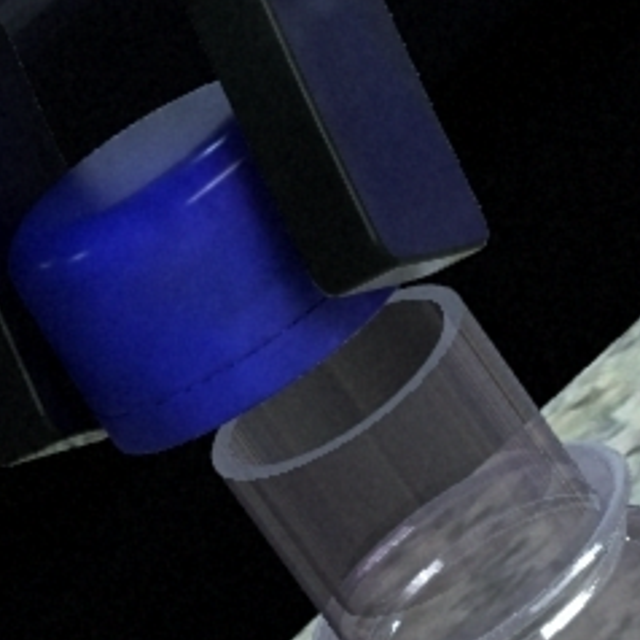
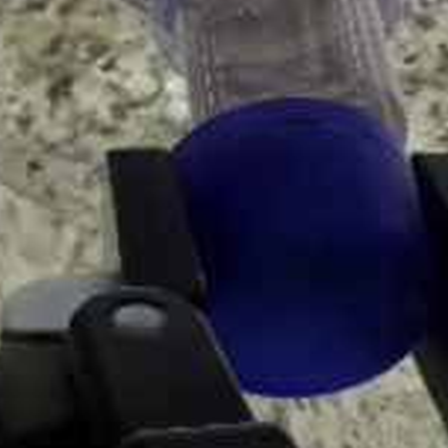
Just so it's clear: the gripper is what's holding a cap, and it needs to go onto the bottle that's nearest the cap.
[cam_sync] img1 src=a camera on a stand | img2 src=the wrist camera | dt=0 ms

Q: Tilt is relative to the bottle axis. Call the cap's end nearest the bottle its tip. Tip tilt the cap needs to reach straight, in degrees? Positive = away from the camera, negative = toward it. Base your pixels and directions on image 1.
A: +7°

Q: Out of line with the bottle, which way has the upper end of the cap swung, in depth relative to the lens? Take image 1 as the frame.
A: Away from the lens

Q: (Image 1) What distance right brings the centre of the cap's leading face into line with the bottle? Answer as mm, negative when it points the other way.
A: +3.3

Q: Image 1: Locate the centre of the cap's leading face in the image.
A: (265, 349)

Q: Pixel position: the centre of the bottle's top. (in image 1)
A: (336, 381)

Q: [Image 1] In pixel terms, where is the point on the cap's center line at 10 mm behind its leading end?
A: (200, 253)

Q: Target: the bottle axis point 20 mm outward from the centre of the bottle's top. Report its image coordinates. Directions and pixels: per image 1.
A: (207, 199)

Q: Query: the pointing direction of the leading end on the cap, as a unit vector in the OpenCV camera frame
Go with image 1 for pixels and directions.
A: [0.53, 0.80, 0.27]

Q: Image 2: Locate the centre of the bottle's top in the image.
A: (301, 142)

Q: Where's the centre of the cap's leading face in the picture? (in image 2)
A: (281, 190)

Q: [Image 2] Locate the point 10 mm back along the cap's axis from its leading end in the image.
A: (292, 257)

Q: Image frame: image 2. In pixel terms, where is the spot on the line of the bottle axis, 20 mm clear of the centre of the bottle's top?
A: (329, 287)

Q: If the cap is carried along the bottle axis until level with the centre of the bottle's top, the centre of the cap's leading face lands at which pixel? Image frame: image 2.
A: (273, 150)

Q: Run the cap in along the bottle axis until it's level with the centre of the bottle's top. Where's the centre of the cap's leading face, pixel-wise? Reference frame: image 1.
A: (303, 403)
